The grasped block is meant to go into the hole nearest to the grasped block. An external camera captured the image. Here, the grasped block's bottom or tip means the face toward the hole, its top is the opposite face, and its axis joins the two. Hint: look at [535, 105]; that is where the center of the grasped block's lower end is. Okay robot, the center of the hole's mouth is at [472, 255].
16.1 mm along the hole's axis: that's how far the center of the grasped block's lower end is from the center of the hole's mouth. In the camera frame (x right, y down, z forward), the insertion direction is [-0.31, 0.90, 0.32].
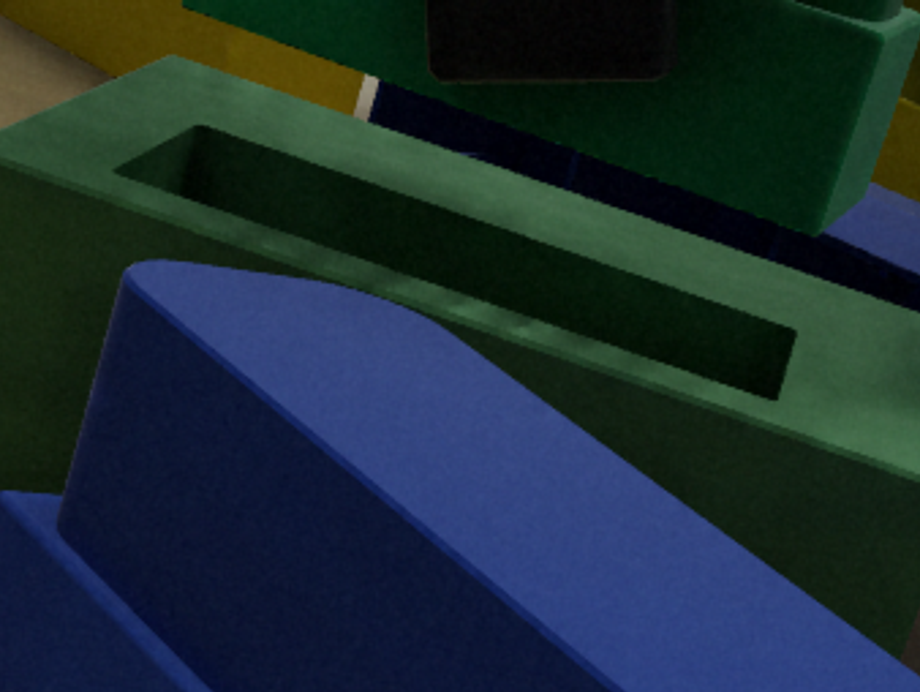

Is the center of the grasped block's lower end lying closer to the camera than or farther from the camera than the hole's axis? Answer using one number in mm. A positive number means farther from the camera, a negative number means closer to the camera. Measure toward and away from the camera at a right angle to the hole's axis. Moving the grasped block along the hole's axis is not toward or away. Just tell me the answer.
-1.2
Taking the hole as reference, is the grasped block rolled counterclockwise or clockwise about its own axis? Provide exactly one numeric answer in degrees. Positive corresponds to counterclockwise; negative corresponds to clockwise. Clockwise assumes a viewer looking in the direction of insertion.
-6
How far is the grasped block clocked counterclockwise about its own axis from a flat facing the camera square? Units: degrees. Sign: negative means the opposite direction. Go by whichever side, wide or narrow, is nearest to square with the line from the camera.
-12
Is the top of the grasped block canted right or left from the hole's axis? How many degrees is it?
0°
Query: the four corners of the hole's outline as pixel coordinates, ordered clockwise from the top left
[108, 171], [199, 123], [798, 330], [777, 402]
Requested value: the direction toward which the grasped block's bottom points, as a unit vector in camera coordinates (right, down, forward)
[-0.31, 0.90, 0.31]
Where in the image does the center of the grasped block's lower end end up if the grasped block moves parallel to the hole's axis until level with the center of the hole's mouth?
[486, 262]
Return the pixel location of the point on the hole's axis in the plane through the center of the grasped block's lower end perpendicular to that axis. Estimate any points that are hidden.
[521, 98]
